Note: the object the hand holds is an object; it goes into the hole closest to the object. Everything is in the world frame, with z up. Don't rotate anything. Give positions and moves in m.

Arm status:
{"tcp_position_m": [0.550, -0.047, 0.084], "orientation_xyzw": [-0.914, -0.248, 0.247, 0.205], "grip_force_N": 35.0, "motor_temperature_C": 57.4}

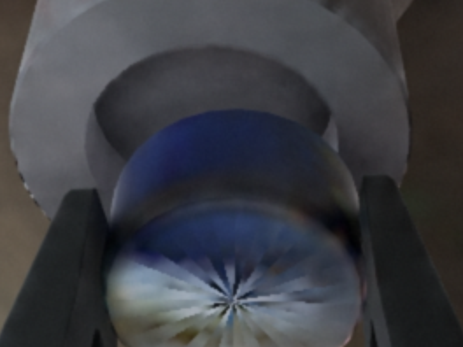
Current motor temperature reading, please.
57.4 C
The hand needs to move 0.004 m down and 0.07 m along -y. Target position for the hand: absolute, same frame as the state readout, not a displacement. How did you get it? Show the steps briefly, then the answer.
Now at [0.550, -0.047, 0.084]
Move by [0.000, -0.070, -0.004]
x: 0.550 + 0.000 = 0.550
y: -0.047 - 0.070 = -0.117
z: 0.084 - 0.004 = 0.080
Answer: [0.550, -0.117, 0.080]
